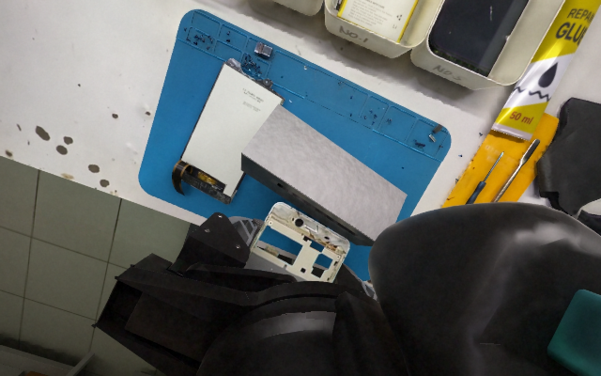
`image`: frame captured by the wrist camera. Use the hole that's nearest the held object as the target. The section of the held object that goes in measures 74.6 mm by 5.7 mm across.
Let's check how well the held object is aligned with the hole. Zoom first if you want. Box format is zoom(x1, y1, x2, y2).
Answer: zoom(220, 150, 380, 310)
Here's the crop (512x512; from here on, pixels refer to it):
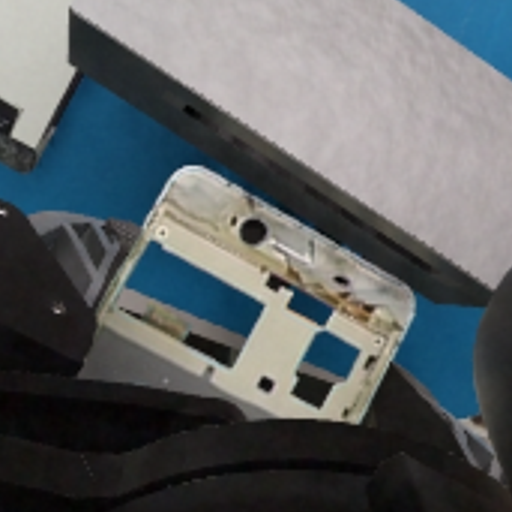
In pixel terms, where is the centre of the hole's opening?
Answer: (313, 192)
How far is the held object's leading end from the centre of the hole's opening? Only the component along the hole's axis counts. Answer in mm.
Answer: 4.8 mm
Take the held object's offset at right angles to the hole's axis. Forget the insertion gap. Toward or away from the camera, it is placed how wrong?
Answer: Too far away from the camera
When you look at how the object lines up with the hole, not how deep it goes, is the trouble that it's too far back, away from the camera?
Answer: Yes
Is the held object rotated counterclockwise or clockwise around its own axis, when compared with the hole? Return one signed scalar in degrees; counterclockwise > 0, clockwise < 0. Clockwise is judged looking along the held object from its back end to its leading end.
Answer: 1
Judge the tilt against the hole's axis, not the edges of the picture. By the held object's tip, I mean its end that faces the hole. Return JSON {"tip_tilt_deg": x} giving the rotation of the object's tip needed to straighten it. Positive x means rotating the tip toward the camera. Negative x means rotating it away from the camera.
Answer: {"tip_tilt_deg": -9}
